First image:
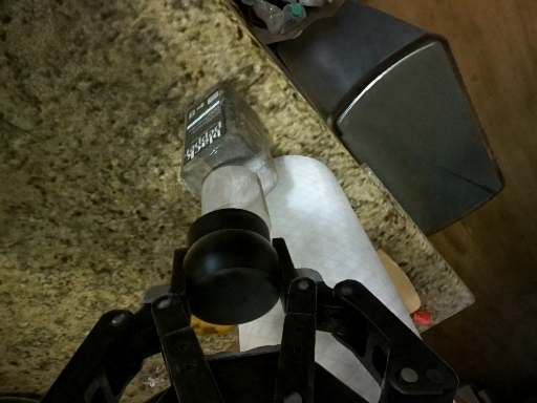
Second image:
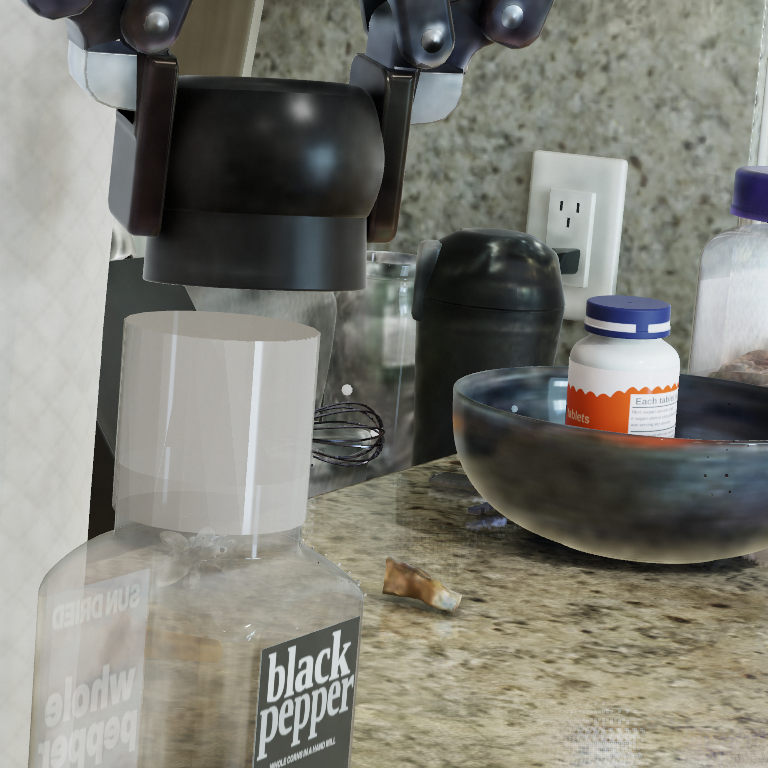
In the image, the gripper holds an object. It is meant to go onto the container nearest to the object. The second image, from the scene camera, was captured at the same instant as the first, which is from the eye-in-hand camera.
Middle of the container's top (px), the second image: (222, 325)
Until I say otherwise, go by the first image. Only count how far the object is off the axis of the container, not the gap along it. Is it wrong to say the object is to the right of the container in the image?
Yes
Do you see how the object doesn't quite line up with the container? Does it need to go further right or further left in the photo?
It needs to go further right.
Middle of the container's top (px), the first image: (237, 230)
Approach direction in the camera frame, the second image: [-0.08, 0.98, 0.16]
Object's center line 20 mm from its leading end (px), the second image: (258, 190)
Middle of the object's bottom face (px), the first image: (228, 238)
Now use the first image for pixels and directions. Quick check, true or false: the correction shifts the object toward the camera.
False
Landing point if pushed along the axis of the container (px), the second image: (251, 327)
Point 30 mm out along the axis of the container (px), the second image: (232, 185)
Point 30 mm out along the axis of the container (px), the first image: (241, 266)
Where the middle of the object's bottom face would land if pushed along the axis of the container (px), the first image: (227, 228)
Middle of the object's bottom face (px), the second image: (254, 284)
